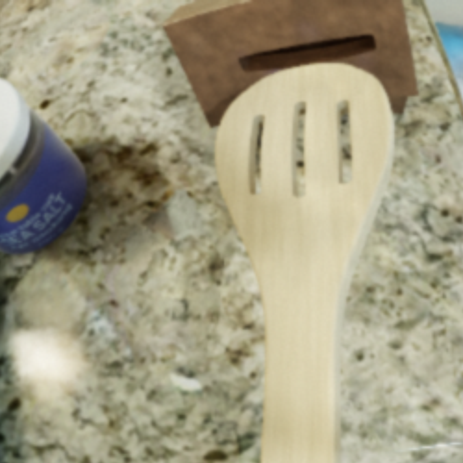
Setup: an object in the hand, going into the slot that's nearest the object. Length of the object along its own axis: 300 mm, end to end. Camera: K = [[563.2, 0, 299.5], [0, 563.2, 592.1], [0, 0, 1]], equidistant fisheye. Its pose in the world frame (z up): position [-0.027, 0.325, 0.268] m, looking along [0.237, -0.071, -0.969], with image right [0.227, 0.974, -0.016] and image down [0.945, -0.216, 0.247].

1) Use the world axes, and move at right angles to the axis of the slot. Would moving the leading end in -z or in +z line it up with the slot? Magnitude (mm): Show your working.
Move right ≈ -1.2 mm, along [0.40, 0.91, -0.15]
Move away from the camera ≈ 5.2 mm, along [0.40, -0.32, -0.86]
z: -1.2 × -0.15 + 5.2 × -0.86 = -4.3 mm
So: 4.3 mm -z
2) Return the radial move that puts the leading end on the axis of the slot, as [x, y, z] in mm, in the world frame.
[1.6, -2.7, -4.3]
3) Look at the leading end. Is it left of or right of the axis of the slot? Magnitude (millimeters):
1.2 mm right
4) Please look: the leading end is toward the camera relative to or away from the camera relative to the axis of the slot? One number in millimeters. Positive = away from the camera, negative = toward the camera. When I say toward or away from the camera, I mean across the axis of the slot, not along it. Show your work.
Leading end at (305, 69), slot at (307, 54)
Gap along the axis ≈ 31.4 mm
Pushed straight in, it lands at (312, 44)
Its miss has a component of 10.5 px toward the camera
Scale that way ≈ 2.02 px/mm
Offset = 10.5 / 2.02 = 5.2 mm
So: -5.2
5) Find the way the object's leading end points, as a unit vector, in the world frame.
[-0.93, 0.23, -0.29]
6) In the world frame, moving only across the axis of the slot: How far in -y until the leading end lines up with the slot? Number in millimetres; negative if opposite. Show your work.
Move right ≈ -1.2 mm, along [0.40, 0.91, -0.15]
Move away from the camera ≈ 5.2 mm, along [0.40, -0.32, -0.86]
y: -1.2 × 0.91 + 5.2 × -0.32 = -2.8 mm
So: 2.8
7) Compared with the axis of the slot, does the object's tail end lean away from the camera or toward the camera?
away
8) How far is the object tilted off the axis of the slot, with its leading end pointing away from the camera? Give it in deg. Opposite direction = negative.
-11
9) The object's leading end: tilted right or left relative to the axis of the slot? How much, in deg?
7° left
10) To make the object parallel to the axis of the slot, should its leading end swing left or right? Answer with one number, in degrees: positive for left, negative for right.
-7
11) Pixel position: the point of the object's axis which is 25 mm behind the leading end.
(305, 107)
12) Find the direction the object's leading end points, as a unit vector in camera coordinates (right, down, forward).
[0.02, -1.00, 0.04]
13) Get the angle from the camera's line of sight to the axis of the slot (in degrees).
21
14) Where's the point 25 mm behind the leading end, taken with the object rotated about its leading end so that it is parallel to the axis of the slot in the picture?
(299, 94)
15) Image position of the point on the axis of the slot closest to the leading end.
(299, 80)
